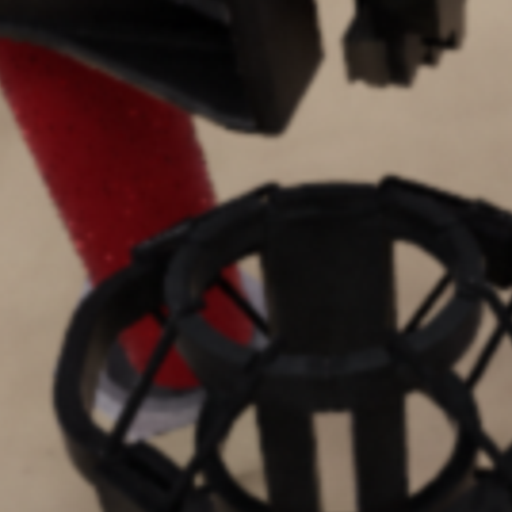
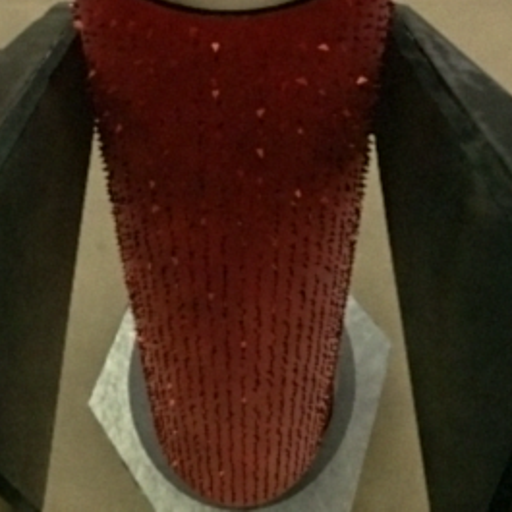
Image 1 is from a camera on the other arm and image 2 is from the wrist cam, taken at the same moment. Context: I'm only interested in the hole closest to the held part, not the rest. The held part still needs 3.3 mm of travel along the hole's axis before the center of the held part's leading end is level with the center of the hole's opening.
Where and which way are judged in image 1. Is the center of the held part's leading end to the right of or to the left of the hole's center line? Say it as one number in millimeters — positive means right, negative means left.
6

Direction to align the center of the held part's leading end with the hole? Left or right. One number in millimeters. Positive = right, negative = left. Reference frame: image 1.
-6

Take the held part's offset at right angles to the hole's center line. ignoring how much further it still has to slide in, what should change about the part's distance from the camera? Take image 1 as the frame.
make it farther

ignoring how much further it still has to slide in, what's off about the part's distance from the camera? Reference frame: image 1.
it's too close

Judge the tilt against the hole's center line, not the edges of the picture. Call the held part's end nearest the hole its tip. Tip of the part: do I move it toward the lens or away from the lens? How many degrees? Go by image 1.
Away from the lens, 4°

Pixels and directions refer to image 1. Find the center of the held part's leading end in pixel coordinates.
[190, 335]

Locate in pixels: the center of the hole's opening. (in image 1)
[168, 334]

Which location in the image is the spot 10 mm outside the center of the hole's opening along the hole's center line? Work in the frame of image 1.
[163, 315]

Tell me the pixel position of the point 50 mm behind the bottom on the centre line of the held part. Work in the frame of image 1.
[145, 222]

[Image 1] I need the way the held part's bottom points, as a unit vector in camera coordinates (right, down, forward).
[0.12, 0.50, 0.86]

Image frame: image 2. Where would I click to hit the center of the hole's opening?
[242, 373]

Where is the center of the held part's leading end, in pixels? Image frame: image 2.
[240, 408]

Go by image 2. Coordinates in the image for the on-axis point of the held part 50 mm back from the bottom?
[239, 326]

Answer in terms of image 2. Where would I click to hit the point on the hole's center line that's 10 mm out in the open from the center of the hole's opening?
[241, 363]

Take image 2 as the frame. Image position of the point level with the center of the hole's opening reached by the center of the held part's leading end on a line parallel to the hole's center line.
[241, 410]

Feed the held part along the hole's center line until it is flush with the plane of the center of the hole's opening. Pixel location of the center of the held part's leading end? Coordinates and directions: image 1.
[191, 341]

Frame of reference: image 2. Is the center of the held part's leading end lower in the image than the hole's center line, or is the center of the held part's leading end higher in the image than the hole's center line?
Lower

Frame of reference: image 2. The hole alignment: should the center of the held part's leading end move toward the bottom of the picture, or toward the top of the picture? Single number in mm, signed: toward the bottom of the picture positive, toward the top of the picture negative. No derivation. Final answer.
-8
